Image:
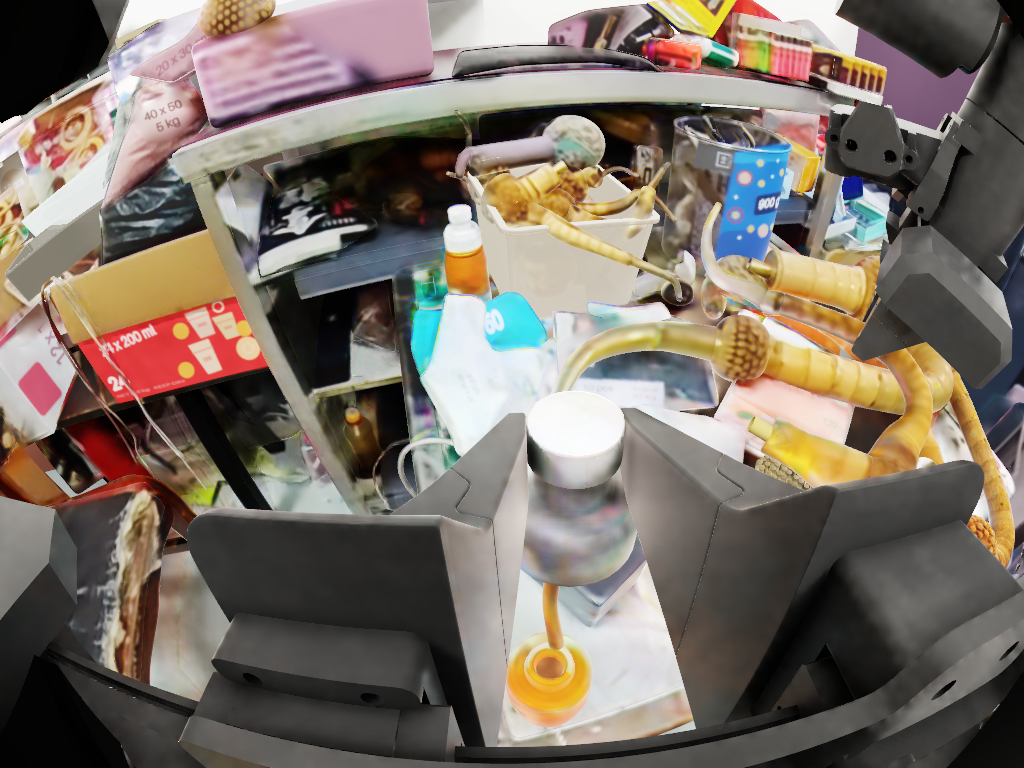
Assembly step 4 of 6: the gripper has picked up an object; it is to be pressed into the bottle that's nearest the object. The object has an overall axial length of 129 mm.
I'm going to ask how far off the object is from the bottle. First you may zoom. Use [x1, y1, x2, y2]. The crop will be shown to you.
[490, 590, 610, 710]
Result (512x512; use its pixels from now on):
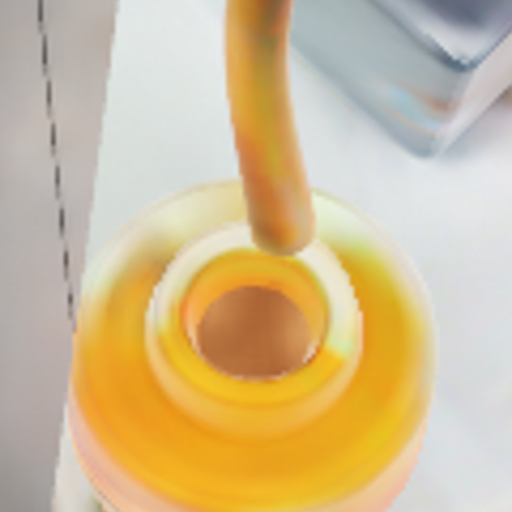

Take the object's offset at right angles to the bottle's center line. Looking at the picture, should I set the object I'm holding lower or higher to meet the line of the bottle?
lower

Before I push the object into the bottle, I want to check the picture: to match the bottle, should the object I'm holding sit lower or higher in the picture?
lower

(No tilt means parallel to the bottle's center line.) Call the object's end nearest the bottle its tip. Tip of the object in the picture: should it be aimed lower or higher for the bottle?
higher

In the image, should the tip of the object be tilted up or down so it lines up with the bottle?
up

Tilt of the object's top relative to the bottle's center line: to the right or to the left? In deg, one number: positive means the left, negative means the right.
0

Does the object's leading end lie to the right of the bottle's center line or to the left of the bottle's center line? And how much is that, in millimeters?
2.8 mm right
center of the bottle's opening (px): (256, 311)
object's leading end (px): (282, 230)
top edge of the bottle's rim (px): (253, 244)
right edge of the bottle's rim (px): (328, 308)
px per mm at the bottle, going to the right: 9.9
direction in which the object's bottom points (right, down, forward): [0.05, 0.80, 0.60]
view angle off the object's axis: 22 deg
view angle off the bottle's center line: 11 deg

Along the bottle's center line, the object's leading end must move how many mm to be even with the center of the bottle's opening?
Can't tell exactly when looking along the axis: roughly 0 to 21 mm. A side view would settle it.
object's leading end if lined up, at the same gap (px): (257, 299)
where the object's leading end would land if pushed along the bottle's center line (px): (280, 243)
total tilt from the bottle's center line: 8 deg
